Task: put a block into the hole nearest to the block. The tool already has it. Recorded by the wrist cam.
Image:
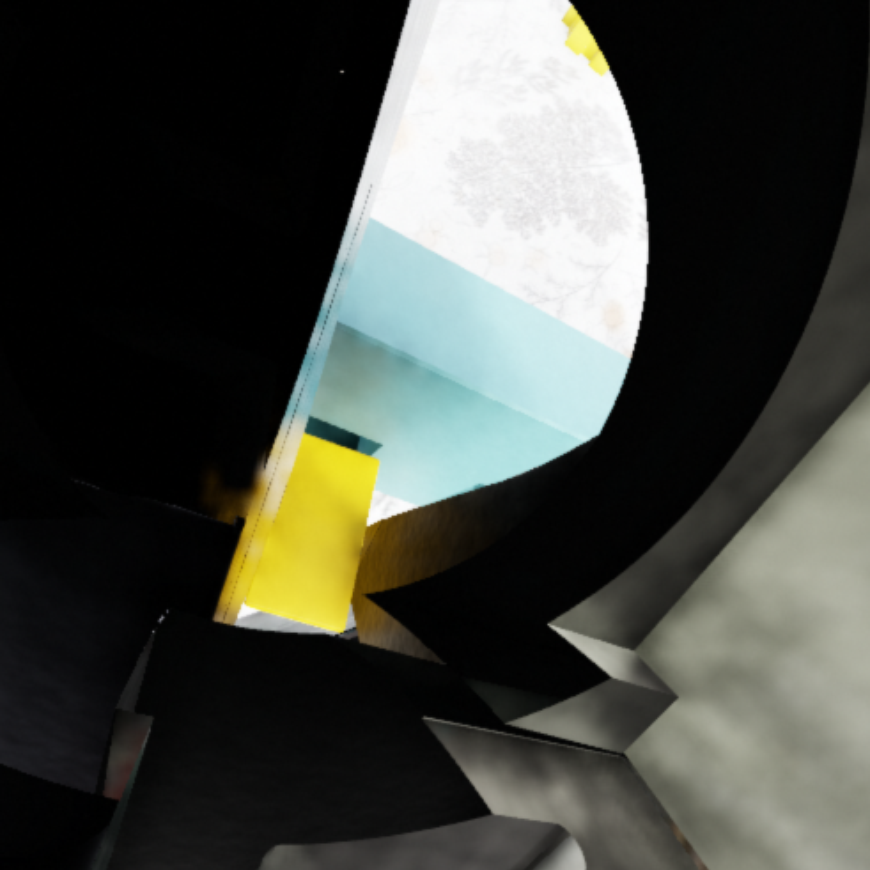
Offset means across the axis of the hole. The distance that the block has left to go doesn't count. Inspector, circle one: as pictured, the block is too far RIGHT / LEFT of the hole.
Right
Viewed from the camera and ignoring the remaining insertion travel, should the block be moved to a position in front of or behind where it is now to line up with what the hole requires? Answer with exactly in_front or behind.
in_front
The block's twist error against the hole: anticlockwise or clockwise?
The twist error is anticlockwise.
